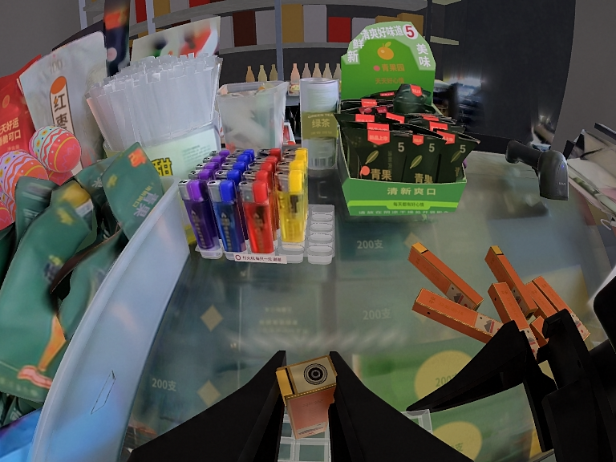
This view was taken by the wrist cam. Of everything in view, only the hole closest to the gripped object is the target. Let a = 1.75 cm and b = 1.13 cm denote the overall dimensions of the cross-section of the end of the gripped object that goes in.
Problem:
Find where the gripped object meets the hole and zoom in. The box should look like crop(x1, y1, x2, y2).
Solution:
crop(250, 362, 350, 462)
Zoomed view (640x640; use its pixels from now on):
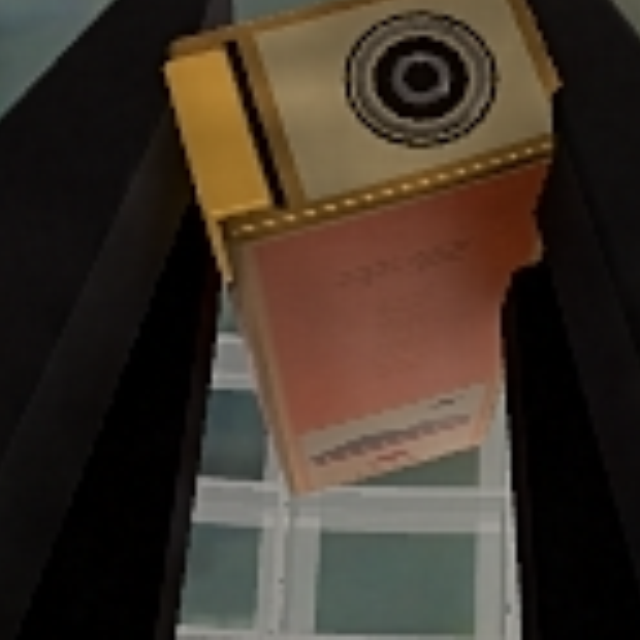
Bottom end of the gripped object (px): (369, 414)
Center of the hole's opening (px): (400, 419)
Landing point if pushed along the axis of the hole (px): (370, 416)
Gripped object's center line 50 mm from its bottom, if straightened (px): (356, 249)
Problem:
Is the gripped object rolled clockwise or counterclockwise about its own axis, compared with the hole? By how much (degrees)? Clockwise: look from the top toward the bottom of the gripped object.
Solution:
Counterclockwise, 19°
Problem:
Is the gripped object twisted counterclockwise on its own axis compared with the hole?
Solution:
Yes
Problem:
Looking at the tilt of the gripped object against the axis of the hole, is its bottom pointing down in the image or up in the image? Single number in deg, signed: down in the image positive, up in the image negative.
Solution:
-1
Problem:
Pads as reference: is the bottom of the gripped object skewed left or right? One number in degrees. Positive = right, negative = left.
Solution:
0
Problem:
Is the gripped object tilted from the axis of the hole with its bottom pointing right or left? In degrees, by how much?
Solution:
Left, 1°
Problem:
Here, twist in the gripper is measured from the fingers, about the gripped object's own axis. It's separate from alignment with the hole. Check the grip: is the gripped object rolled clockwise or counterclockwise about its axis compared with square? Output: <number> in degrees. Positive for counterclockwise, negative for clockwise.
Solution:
19
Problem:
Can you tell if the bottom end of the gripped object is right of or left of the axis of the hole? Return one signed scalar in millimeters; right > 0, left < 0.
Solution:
-3
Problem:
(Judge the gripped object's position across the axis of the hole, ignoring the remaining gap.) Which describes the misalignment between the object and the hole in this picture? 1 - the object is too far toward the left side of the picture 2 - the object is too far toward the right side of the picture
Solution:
1
